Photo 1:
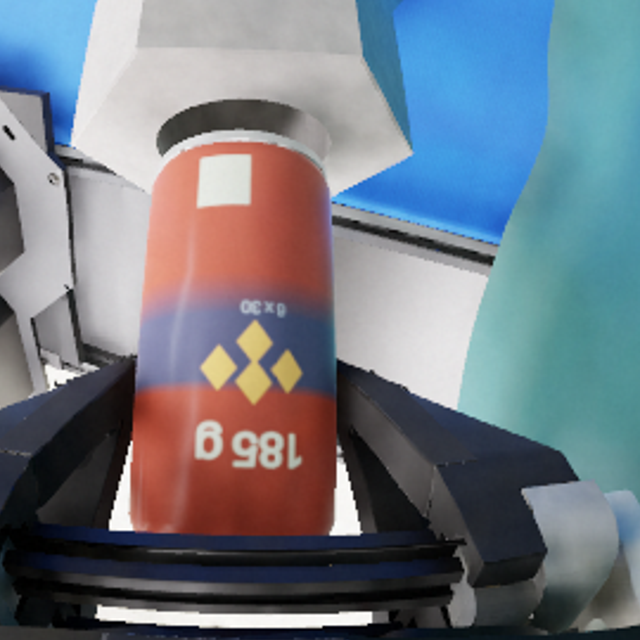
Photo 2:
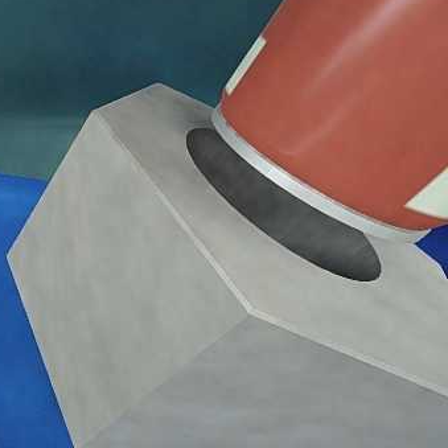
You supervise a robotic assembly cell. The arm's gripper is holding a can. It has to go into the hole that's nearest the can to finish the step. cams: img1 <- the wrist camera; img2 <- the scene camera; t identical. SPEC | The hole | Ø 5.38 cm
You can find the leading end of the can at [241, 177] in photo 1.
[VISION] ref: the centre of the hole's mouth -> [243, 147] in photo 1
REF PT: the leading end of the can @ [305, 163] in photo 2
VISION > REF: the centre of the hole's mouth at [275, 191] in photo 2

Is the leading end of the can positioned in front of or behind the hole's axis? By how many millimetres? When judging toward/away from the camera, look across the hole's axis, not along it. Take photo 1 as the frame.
0 mm
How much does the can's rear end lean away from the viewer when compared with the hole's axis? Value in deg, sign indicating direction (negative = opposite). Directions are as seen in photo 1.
-4
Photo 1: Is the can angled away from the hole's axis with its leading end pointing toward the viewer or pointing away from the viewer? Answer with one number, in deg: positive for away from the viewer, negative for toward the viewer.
+4
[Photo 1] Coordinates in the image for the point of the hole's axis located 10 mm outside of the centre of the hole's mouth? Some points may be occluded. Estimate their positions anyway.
[242, 175]
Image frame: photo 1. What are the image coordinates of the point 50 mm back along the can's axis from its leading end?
[237, 339]
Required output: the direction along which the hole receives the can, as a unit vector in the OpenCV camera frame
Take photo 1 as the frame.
[0.02, -0.96, 0.27]
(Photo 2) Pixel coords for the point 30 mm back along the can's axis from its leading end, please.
[401, 57]
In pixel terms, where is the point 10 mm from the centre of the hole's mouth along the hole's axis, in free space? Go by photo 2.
[303, 163]
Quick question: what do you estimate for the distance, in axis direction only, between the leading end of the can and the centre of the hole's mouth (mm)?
10 mm
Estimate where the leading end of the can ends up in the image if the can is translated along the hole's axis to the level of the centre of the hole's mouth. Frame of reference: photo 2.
[276, 191]
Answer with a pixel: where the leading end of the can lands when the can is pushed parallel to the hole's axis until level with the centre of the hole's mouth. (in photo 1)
[242, 147]
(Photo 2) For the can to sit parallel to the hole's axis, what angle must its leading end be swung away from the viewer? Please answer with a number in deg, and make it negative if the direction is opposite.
-1
